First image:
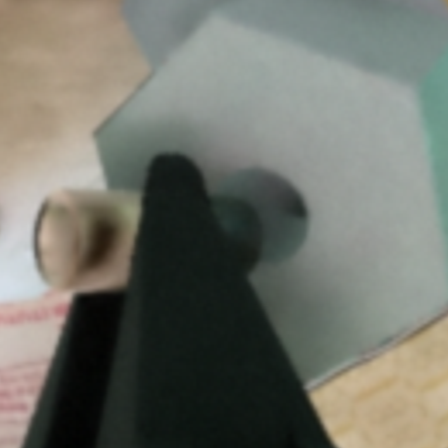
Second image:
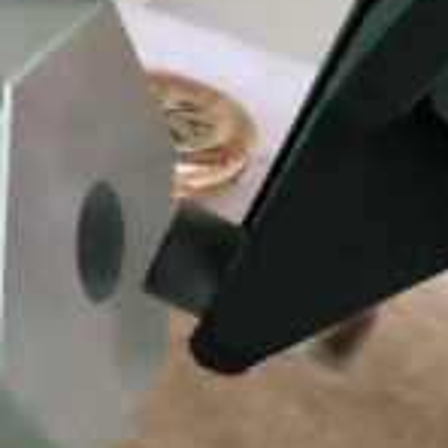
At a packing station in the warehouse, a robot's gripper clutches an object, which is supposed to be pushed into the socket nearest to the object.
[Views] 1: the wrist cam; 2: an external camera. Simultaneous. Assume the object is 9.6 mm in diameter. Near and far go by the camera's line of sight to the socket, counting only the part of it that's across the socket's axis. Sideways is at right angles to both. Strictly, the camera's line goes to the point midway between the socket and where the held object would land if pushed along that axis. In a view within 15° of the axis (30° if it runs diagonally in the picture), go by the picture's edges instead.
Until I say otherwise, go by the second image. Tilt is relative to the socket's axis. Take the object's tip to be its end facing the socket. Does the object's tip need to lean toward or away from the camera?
It needs to lean away from the camera.

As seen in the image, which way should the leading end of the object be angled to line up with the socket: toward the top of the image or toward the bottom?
bottom

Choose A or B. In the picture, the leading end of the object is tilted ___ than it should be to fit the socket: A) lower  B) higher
B

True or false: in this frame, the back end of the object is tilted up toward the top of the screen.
False
